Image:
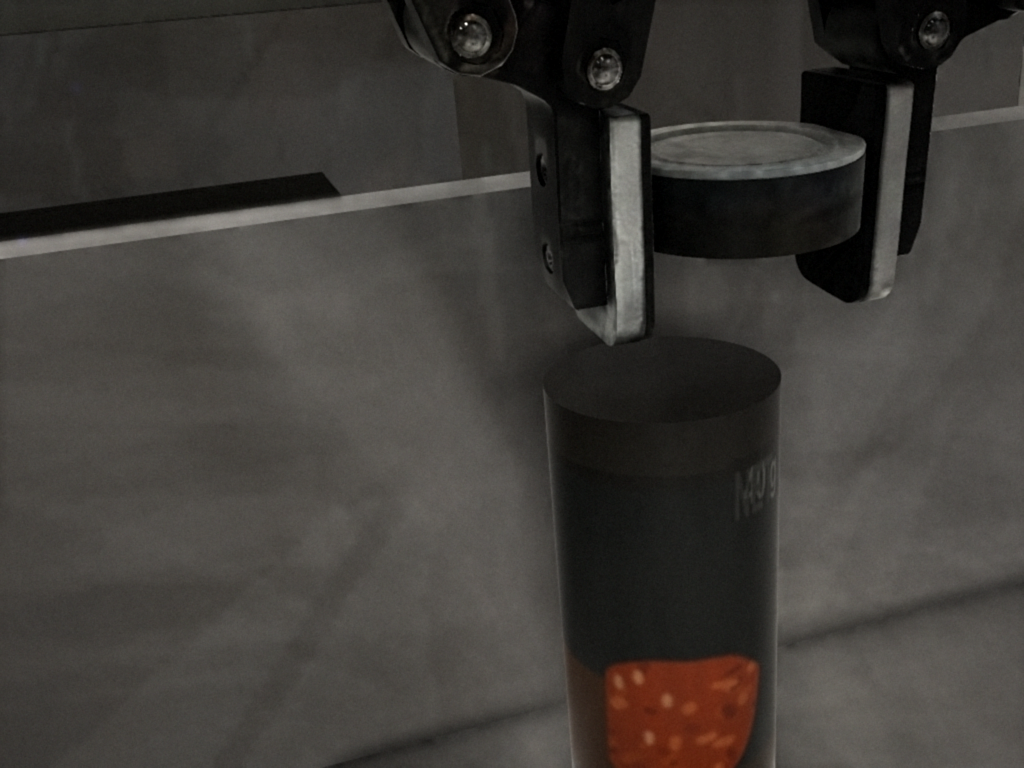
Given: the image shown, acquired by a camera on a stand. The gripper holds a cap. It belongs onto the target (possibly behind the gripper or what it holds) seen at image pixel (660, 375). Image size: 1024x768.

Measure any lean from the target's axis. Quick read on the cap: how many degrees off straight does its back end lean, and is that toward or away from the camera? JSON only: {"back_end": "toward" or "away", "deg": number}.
{"back_end": "toward", "deg": 2}
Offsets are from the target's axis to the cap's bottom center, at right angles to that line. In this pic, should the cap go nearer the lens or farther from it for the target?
Nearer
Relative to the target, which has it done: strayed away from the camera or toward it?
away
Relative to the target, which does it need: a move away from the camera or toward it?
toward
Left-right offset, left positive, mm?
-12.3 mm
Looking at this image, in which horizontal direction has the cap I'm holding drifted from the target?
To the right.
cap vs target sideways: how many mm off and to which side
12.3 mm, right
